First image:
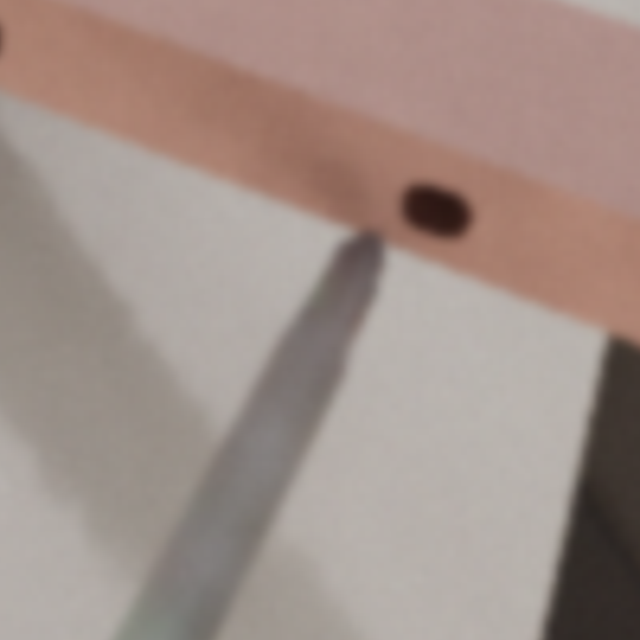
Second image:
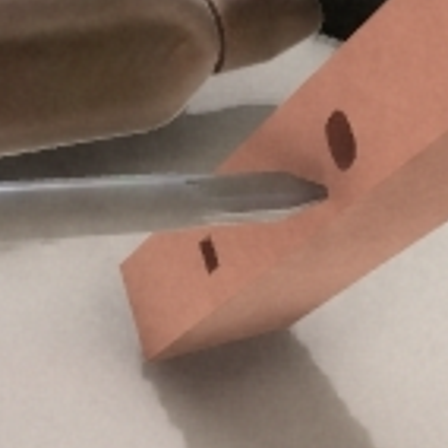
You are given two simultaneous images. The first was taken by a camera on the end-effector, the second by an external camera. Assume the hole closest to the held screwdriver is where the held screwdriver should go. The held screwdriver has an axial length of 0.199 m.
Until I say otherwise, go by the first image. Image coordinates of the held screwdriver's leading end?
(375, 235)

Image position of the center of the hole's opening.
(435, 211)

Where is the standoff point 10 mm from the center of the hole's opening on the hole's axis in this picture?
(405, 300)

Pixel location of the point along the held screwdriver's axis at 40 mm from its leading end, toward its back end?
(189, 590)

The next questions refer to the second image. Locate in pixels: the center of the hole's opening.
(340, 140)

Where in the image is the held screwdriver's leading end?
(326, 193)

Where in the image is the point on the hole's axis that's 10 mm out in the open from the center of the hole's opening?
(252, 157)

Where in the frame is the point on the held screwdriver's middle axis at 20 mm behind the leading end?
(134, 204)

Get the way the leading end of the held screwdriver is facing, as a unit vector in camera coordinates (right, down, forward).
[0.88, -0.03, 0.47]

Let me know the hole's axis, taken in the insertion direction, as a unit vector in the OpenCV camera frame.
[0.81, -0.16, 0.56]

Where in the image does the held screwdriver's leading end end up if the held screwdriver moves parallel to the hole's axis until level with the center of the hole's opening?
(337, 191)

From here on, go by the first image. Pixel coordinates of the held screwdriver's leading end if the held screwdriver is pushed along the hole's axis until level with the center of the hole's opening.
(379, 224)

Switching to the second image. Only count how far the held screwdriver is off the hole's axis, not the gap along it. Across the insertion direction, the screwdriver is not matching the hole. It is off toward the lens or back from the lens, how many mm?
Back from the lens, 3.1 mm.

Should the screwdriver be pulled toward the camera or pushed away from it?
pulled

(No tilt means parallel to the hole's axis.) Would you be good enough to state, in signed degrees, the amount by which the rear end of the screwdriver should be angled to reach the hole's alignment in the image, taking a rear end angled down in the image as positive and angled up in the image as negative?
+8°

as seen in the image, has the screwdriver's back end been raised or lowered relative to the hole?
it's been raised.

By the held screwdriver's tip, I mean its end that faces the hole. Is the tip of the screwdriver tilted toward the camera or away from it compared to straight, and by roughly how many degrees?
Toward the camera, 6°

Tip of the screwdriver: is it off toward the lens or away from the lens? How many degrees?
Toward the lens, 6°

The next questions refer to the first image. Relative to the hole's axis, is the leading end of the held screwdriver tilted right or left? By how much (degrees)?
Right, 4°

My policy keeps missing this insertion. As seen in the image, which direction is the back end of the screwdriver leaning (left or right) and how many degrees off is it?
Left, 4 degrees
